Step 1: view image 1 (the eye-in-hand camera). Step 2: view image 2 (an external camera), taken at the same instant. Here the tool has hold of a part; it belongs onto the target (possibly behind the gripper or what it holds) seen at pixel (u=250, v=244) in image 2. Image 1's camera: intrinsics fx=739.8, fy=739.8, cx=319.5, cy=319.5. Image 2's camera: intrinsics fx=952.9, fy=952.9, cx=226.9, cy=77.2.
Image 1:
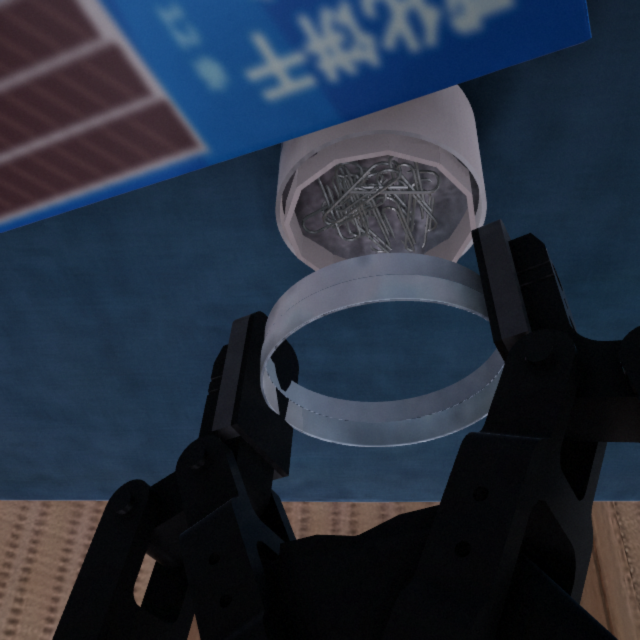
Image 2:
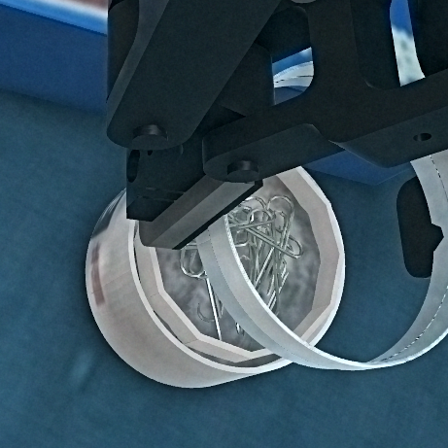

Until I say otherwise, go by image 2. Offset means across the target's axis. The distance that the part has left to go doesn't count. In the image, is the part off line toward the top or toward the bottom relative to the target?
Toward the bottom
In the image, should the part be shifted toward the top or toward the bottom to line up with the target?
Toward the top
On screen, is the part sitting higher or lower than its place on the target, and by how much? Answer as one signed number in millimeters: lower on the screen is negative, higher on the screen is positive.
-2.0 mm
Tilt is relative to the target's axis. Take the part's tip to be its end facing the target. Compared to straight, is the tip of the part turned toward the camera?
Yes
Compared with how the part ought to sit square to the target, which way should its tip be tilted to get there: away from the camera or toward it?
Away from the camera
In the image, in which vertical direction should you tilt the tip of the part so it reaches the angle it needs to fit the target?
Down
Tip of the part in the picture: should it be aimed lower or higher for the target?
lower
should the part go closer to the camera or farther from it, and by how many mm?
farther from the camera, 2.1 mm
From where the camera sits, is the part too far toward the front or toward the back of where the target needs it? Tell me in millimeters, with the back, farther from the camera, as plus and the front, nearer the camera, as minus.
-2.1 mm
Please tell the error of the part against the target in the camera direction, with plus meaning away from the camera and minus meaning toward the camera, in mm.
-2.1 mm
